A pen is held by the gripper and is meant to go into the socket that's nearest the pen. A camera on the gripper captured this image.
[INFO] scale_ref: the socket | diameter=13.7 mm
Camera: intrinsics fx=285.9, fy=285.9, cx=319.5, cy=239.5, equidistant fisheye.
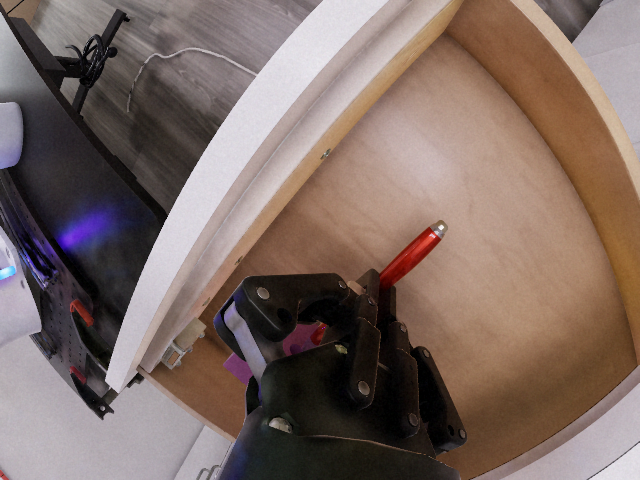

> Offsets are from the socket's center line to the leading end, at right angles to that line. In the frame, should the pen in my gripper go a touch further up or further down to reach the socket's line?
up
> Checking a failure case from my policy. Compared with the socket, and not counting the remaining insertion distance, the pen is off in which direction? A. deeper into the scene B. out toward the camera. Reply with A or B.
A
